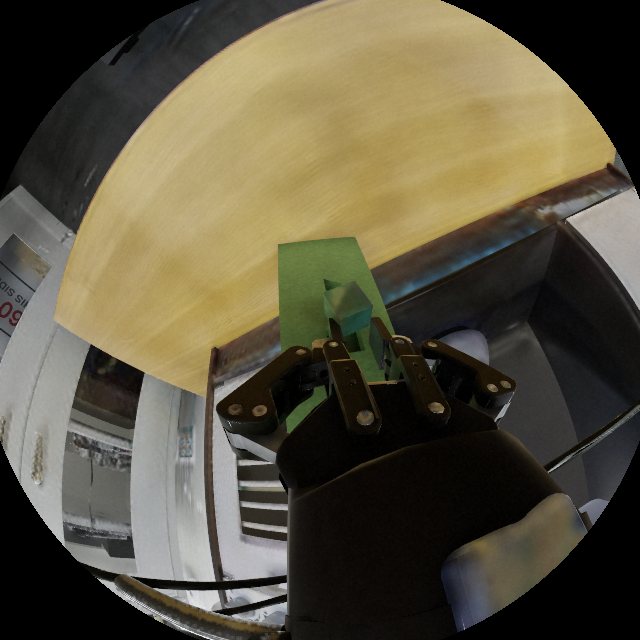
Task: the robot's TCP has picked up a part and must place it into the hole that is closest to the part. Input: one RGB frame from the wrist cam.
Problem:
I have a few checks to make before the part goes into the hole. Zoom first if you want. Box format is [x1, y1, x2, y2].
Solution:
[300, 270, 400, 370]
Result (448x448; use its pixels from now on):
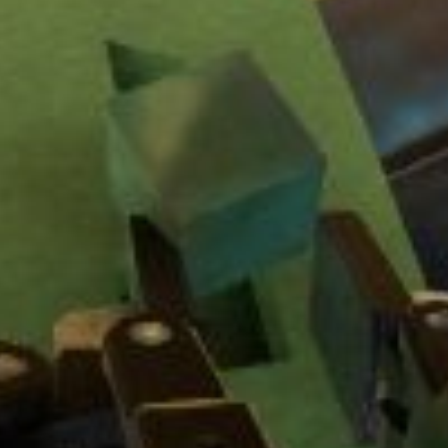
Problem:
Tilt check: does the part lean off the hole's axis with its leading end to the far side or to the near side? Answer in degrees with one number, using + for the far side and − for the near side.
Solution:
+3
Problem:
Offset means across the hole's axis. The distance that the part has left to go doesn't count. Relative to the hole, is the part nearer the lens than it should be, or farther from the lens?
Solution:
Farther
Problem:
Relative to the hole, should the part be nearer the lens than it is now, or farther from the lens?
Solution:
Nearer
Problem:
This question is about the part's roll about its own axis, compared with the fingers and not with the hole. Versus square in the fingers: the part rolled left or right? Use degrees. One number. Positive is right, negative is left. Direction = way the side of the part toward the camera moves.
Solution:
+22
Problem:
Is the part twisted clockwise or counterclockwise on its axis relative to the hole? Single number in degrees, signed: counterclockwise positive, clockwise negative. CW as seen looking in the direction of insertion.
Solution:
+16
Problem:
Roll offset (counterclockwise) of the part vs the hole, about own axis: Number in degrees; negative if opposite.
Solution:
+16
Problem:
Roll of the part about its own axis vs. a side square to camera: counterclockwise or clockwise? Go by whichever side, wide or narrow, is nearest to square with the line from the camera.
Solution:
Counterclockwise
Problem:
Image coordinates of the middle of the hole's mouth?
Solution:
[200, 304]
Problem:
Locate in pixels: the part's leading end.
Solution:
[208, 223]
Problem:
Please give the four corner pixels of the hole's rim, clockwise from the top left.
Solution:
[111, 251], [257, 232], [293, 360], [135, 383]
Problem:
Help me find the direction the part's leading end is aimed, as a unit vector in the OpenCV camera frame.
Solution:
[0.06, 0.56, 0.83]
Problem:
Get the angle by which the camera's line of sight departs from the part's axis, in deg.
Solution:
34 degrees
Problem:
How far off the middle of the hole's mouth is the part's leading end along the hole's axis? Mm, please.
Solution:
16.4 mm
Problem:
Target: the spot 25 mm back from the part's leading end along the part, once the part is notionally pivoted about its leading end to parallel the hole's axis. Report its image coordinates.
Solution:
[219, 123]
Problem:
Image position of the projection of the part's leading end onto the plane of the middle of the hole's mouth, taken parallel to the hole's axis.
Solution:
[202, 277]
